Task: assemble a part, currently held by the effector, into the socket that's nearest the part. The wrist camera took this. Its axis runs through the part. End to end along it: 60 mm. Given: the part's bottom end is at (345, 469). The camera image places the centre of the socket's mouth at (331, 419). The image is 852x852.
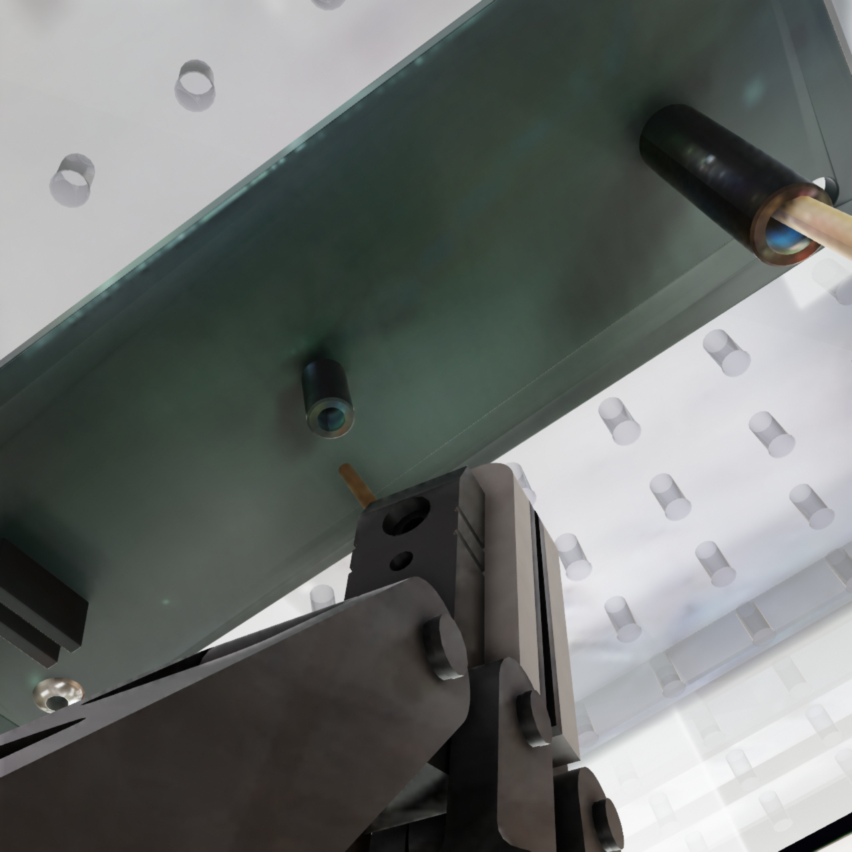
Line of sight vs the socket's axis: 31.6°

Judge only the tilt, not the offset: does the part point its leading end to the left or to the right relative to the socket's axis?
Left

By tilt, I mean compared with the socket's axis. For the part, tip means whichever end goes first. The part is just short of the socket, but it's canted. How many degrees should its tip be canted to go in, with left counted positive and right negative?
-12.2°
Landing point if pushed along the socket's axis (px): (342, 455)
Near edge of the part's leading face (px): (343, 462)
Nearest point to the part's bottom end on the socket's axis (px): (333, 432)

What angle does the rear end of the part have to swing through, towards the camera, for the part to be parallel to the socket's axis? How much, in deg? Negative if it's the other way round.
-8.2

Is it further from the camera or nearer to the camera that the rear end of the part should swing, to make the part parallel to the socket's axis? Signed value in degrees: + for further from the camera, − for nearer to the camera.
8.2
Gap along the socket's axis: 4.2 mm
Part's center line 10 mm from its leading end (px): (363, 494)

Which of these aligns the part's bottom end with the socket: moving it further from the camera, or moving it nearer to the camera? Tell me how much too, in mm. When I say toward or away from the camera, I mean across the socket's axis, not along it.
7.4 mm nearer

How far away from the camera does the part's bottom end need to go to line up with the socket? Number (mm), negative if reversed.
-7.4
